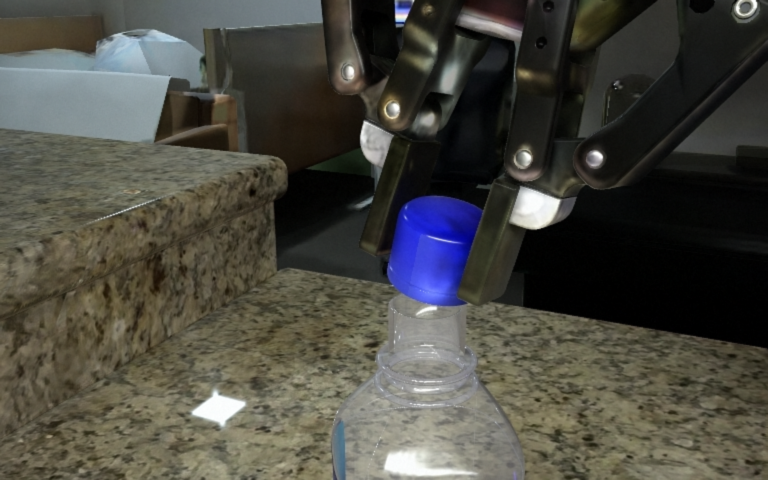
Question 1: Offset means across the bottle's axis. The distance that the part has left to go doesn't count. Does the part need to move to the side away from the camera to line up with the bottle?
Yes
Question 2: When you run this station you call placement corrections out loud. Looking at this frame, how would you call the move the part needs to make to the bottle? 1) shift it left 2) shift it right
1
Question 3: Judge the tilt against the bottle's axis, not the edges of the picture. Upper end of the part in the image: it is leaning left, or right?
right
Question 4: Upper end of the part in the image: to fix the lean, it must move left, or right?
left
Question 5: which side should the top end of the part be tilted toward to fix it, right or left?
left
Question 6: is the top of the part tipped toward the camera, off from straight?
yes
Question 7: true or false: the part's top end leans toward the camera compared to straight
true
